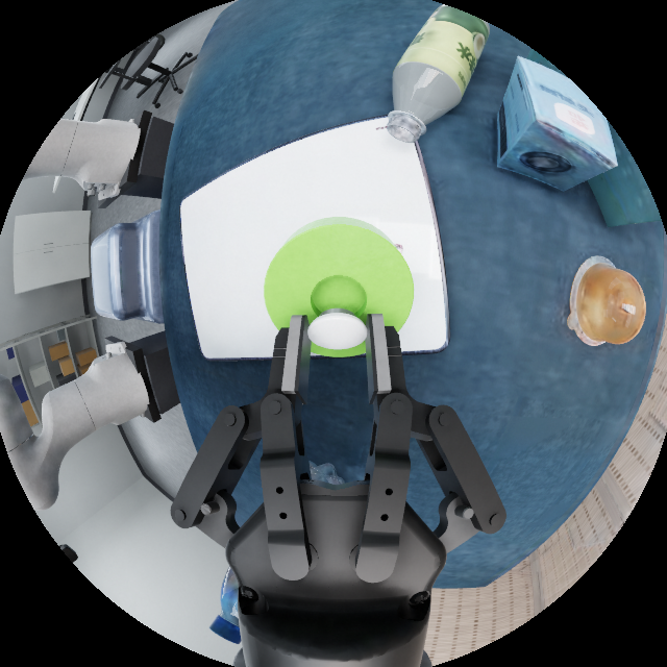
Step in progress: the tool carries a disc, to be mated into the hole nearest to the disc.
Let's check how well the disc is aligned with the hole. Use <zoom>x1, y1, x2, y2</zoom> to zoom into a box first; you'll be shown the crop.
<zoom>270, 240, 380, 350</zoom>
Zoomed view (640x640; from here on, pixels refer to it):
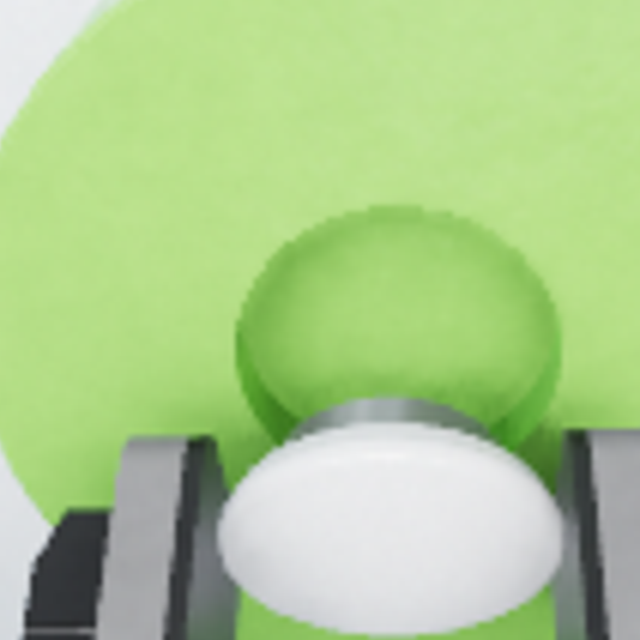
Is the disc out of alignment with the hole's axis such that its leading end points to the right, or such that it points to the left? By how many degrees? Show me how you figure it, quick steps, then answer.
Leading end at (392, 465)
10 mm back along its center line: (391, 566)
If it were straight, that would be at (390, 536)
The difference has a component of 1.3 px to the right
At about 12.46 px/mm, that's 1.3 / 12.46 = 0.1 mm
Its rear end leans asin(0.1 / 10) = 1° that way, so its leading end points to the left
Final answer: left, 1°
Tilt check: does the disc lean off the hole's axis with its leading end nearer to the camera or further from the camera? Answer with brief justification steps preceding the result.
If it were straight, the disc would be seen about 34° from end-on
It's seen about 55° from end-on
Its rear end leans 55 - 34 = 21° further from the camera, so its leading end points nearer to the camera
Final answer: nearer
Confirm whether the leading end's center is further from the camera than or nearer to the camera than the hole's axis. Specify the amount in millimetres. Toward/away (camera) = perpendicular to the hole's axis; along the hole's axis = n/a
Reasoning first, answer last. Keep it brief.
Leading end at (392, 465), hole at (398, 356)
Gap along the axis ≈ 19.5 mm
Pushed straight in, it lands at (394, 352)
Its miss has a component of 4.0 px nearer to the camera
Scale that way ≈ 8.95 px/mm
Offset = 4.0 / 8.95 = 0.4 mm
Final answer: nearer, 0.4 mm
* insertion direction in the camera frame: [0.03, -0.61, 0.79]
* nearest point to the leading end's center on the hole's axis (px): (396, 469)
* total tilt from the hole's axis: 21°
